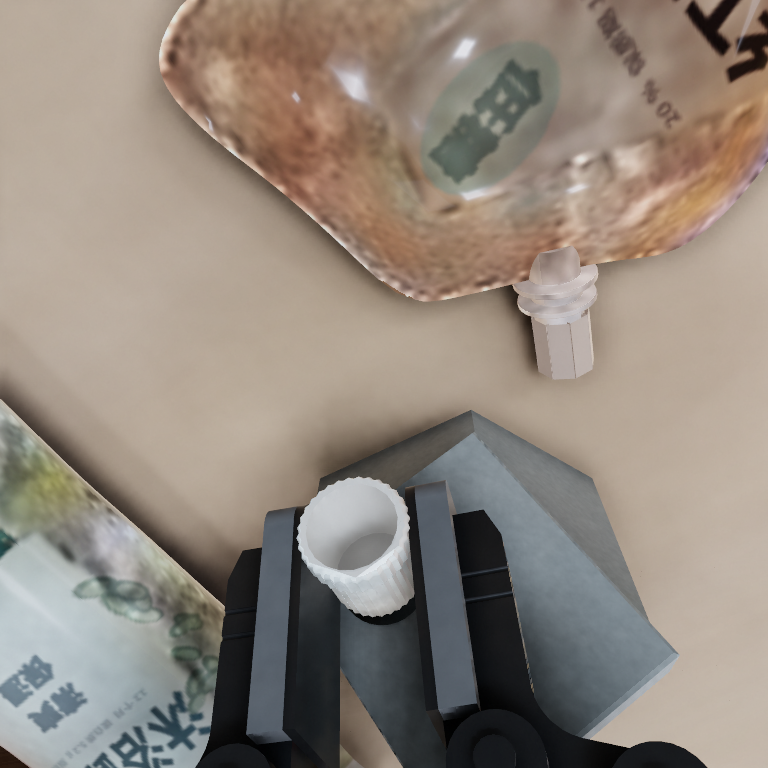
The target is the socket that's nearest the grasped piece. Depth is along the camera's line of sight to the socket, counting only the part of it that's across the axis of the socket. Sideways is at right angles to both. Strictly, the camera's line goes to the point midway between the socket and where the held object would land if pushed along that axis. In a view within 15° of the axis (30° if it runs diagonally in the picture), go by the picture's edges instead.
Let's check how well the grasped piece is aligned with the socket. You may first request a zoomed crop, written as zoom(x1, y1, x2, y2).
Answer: zoom(290, 480, 530, 720)
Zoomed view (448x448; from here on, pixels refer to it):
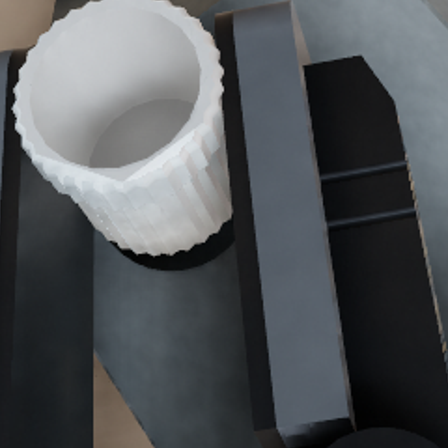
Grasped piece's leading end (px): [165, 174]
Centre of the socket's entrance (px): [173, 185]
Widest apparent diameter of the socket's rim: 169 px
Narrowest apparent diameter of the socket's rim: 161 px
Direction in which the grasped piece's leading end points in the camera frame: [0.22, 0.60, 0.77]
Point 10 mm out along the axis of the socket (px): [154, 153]
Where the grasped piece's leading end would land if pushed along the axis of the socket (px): [194, 223]
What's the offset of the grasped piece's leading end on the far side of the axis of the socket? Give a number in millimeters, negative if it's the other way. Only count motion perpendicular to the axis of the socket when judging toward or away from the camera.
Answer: -4.6
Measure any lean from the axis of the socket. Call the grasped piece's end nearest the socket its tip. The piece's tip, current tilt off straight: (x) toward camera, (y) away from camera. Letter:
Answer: x
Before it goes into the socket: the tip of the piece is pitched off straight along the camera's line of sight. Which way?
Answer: Toward the lens
